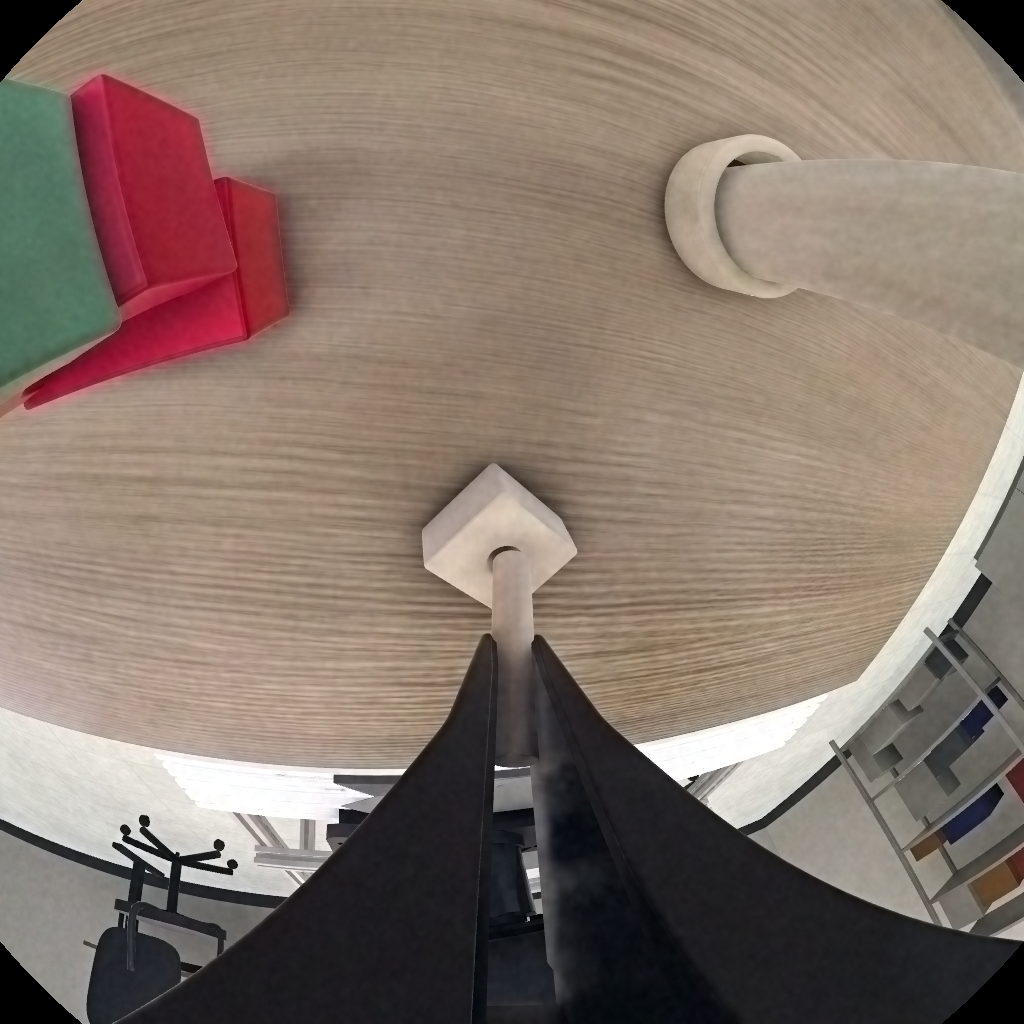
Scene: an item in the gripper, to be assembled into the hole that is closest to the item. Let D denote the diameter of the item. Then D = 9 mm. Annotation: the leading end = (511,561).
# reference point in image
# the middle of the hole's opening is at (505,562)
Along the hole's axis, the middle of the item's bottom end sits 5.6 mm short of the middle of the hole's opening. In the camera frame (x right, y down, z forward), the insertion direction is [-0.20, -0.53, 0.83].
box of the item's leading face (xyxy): [492, 549, 530, 573]
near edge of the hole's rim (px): (501,548)
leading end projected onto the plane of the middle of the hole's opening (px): (507,548)
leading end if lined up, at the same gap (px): (509,575)
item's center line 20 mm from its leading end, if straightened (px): (530,620)
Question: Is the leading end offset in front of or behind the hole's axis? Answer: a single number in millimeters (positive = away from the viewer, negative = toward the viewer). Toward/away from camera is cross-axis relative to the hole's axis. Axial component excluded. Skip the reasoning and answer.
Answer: -4
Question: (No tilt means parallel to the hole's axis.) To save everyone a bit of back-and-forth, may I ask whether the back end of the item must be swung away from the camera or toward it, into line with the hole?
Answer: Toward
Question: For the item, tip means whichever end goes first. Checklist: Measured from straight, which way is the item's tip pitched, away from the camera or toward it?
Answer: The tip is pitched 8° toward the camera.
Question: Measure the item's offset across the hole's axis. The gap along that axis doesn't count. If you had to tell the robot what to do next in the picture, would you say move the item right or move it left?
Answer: I'd say move it left.
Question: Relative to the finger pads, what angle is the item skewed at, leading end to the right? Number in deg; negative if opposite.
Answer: 0
